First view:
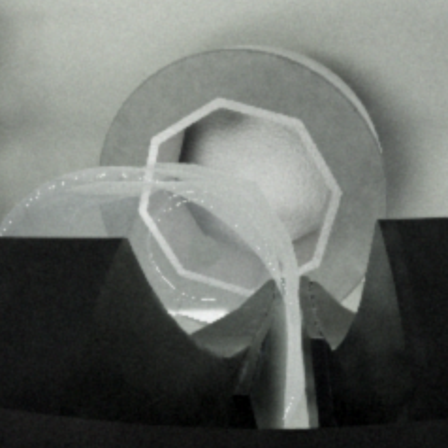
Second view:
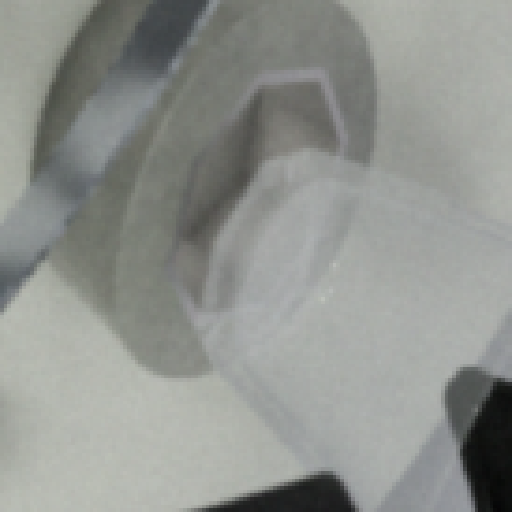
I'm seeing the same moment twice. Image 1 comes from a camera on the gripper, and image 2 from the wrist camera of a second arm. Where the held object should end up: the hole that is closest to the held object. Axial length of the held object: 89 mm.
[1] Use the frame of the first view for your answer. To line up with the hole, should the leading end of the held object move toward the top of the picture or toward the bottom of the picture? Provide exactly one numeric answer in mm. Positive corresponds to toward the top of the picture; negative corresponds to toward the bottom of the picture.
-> 13.7
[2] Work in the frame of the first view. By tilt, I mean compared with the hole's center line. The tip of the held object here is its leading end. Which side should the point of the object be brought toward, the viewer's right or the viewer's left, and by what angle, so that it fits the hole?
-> The viewer's right, 2°
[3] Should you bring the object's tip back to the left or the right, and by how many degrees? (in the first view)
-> The right, 2°
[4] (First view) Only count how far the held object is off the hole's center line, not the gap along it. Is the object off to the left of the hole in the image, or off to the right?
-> It's off to the left.
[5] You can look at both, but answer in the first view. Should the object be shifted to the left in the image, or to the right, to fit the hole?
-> It should be shifted to the right.
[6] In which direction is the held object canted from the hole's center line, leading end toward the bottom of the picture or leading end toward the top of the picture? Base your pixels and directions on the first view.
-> down
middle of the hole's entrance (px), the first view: (235, 203)
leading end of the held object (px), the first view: (206, 248)
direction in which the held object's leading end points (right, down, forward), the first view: [0.13, -0.11, 0.99]
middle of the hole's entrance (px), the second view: (263, 202)
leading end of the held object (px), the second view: (265, 261)
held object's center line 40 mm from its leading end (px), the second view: (369, 330)
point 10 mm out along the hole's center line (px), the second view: (285, 219)
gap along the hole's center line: 16.9 mm
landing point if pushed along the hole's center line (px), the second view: (228, 230)
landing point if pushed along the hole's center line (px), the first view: (216, 232)
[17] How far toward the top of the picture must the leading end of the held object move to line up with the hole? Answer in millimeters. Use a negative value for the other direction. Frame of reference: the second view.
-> 13.2
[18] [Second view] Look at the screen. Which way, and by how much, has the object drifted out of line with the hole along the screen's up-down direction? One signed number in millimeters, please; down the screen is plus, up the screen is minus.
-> +13.2 mm
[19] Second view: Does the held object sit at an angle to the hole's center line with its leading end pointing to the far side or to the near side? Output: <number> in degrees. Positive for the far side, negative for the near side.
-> -3
